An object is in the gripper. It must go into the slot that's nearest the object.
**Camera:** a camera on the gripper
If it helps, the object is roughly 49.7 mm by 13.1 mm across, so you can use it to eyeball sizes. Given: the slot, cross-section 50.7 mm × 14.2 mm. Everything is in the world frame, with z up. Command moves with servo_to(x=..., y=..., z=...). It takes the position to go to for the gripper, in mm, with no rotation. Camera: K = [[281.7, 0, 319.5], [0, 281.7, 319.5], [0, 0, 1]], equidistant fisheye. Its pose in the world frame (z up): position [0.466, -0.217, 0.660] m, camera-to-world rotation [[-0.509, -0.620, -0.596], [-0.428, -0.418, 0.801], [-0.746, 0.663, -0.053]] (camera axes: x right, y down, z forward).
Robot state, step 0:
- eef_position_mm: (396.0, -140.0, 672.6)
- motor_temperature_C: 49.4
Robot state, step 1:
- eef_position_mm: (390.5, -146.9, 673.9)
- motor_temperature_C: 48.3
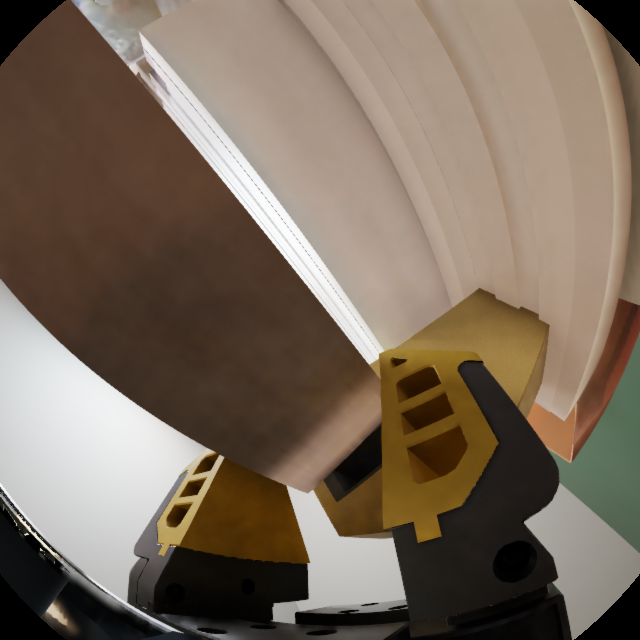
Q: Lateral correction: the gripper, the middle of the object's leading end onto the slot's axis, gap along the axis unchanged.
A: servo_to(x=390.7, y=-151.4, z=663.5)

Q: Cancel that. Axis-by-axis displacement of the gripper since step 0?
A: (-5.5, -6.9, 1.3)

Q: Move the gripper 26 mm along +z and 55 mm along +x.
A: servo_to(x=445.5, y=-146.9, z=699.9)
